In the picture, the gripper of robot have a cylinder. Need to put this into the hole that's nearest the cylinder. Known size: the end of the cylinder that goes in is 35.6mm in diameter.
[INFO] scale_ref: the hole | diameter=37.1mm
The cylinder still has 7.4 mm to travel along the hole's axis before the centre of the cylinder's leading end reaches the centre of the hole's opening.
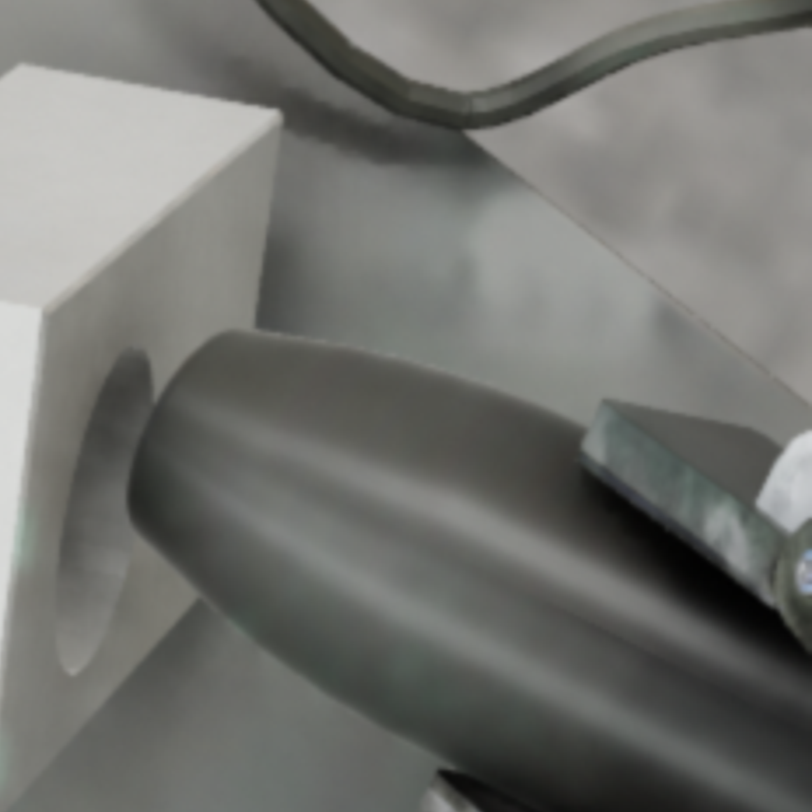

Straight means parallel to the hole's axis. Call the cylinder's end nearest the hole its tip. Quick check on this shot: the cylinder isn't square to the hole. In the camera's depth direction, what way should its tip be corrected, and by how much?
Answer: Toward the camera, 7°
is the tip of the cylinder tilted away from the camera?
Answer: yes
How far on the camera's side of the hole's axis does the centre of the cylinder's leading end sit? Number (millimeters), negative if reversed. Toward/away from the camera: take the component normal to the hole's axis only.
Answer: +5.0
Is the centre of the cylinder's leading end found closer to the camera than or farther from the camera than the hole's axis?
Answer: Closer
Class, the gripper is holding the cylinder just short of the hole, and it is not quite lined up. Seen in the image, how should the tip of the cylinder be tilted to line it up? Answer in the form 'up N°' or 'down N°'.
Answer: down 14°
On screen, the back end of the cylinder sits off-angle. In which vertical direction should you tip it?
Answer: Up
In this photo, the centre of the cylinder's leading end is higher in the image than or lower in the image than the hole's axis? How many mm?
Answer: Higher, 10.4 mm
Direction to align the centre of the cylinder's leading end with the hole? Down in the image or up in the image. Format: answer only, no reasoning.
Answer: Down
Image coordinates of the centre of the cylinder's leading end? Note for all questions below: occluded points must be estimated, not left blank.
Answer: [178, 427]
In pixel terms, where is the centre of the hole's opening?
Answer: [105, 509]
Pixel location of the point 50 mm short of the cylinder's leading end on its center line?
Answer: [578, 625]
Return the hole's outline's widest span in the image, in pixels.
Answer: 337 px
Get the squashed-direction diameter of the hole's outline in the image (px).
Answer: 74 px
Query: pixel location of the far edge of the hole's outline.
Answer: [140, 515]
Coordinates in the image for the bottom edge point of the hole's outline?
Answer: [71, 674]
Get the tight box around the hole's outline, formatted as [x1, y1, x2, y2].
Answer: [54, 344, 153, 673]
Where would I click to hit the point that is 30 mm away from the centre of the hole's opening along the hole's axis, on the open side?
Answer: [367, 562]
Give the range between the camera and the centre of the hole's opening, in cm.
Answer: 59.4 cm
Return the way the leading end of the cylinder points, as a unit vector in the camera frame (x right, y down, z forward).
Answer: [-0.83, -0.45, 0.33]
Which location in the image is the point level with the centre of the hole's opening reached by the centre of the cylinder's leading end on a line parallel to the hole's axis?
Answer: [113, 414]
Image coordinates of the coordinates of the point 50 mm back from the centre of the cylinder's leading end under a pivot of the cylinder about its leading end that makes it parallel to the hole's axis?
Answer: [627, 515]
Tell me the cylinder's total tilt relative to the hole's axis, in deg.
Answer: 16°
